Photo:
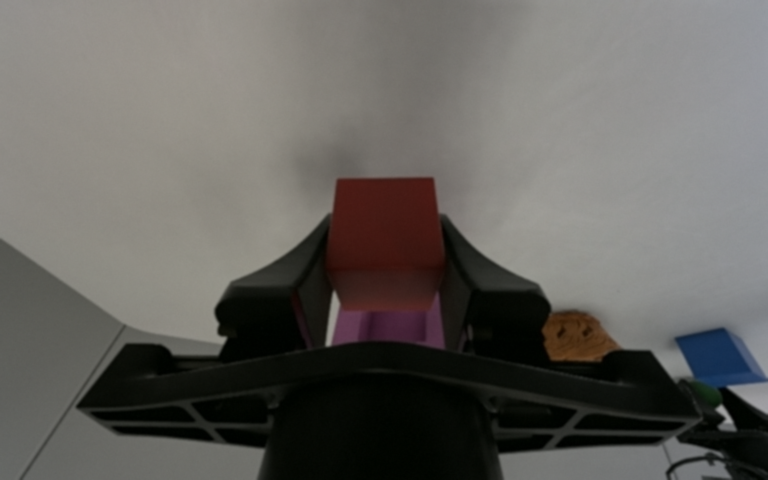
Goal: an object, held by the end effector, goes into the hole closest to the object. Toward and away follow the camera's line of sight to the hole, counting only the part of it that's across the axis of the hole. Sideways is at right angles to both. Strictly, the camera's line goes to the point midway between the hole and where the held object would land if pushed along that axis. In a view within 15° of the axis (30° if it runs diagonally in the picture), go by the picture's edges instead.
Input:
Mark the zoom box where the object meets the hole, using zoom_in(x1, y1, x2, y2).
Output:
zoom_in(280, 180, 520, 420)
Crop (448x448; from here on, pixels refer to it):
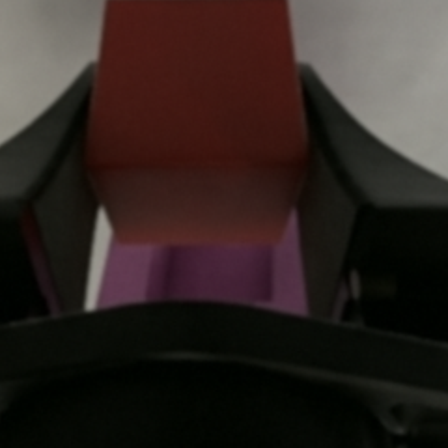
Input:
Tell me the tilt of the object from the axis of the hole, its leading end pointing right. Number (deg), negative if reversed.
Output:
-10
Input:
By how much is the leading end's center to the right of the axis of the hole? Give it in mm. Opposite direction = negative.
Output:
6.0
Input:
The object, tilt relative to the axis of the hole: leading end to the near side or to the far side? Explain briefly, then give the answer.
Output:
Leading end at (199, 168)
30 mm back along its center line: (197, 113)
If it were straight, that would be at (170, 104)
The difference has a component of 16.6 px to the near side
At about 2.87 px/mm, that's 16.6 / 2.87 = 5.8 mm
Its back end leans asin(5.8 / 30) = 11° that way, so its leading end points to the far side
Final answer: far side
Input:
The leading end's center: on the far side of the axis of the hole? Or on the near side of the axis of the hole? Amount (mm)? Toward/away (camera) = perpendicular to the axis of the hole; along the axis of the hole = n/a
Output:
8.3 mm to the near side
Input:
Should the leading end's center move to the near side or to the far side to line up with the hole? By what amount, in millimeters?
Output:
8.3 mm to the far side
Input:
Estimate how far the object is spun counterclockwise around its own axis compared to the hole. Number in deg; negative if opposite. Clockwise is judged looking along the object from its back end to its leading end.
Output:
5
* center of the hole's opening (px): (212, 237)
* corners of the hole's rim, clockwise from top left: (163, 184), (274, 180), (272, 302), (144, 300)
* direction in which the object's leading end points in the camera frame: [0.02, 0.55, 0.84]
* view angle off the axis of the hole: 30°
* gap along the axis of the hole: 55.0 mm
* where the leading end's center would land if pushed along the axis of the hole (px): (235, 248)
